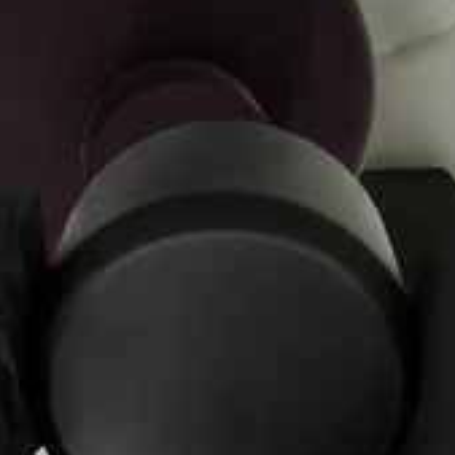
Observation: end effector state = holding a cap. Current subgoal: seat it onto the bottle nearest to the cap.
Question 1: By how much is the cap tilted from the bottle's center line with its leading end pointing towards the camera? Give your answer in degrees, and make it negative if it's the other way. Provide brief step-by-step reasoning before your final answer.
Leading end at (226,281)
20 mm back along its center line: (224,376)
If it were straight, that would be at (264,385)
The difference has a component of 19.4 px towards the camera
At about 9.65 px/mm, that's 19.4 / 9.65 = 2.0 mm
Its back end leans asin(2.0 / 20) = 6° that way, so its leading end points away from the camera
Answer: -6

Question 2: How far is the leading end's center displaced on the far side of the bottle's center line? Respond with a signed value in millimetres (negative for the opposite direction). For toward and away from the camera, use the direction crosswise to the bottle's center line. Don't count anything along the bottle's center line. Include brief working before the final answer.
Leading end at (226,281), bottle at (186,179)
Gap along the axis ≈ 32.7 mm
Pushed straight on, it lands at (186,168)
Its miss has a component of 11.0 px towards the camera
Scale that way ≈ 7.2 px/mm
Offset = 11.0 / 7.2 = 1.5 mm
Answer: -1.5

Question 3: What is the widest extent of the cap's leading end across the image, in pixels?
331 px

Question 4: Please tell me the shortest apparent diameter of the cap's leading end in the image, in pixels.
301 px

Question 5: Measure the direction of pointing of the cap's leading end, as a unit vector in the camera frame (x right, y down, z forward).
[-0.03, -0.45, 0.89]

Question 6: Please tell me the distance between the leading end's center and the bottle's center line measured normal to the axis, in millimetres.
1.6 mm
